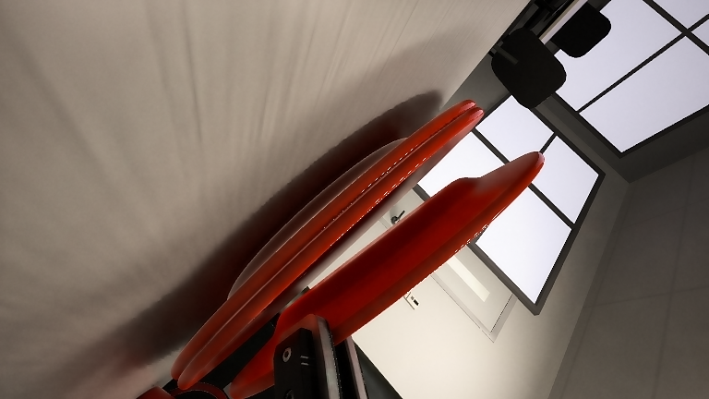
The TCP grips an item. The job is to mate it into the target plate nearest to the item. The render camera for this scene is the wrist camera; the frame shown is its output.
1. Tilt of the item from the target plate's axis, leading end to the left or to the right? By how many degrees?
6° right

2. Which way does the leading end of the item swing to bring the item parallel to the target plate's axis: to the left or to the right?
left
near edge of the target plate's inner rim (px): [333, 243]

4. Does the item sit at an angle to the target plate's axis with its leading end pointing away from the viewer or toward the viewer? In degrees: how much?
0°
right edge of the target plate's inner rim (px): [463, 137]

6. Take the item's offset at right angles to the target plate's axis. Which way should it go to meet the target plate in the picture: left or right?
Left
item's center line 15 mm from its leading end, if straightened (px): [383, 258]
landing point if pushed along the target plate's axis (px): [360, 233]
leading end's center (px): [370, 244]
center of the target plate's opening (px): [347, 244]
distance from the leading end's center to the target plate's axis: 16.1 mm
